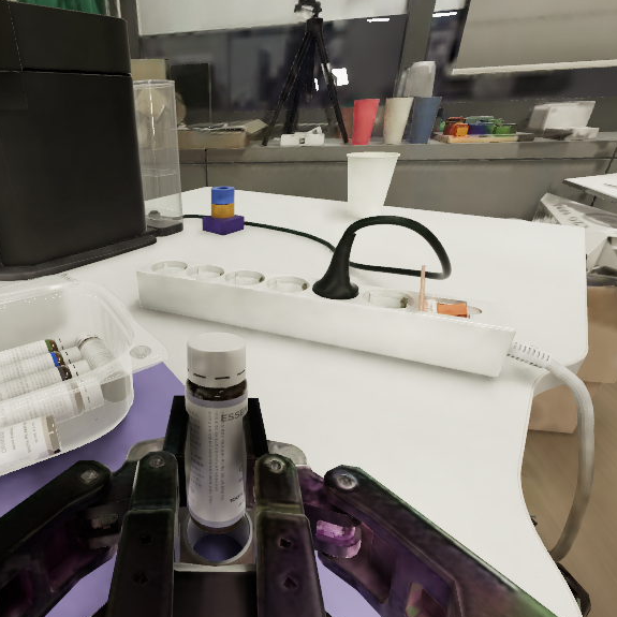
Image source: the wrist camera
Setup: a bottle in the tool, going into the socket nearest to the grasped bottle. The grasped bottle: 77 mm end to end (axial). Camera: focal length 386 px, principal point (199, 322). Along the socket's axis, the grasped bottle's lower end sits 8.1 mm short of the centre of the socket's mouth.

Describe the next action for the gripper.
Swing the bottle's upper end 11° to the near side, pivoting on its lower end. Move the bottle 2 mm to the near side. Then guide it straight in.
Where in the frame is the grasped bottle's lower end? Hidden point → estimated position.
(216, 512)
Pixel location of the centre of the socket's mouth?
(218, 528)
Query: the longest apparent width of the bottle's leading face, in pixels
55
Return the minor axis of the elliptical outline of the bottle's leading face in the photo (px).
43
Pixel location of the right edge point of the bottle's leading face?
(244, 512)
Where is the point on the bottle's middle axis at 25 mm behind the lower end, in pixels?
(216, 462)
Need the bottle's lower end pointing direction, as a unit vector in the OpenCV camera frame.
[0.02, 0.95, 0.30]
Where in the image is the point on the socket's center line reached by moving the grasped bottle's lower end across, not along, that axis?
(218, 516)
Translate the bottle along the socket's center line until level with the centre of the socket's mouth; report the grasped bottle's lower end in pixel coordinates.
(216, 524)
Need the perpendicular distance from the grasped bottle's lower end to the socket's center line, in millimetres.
2
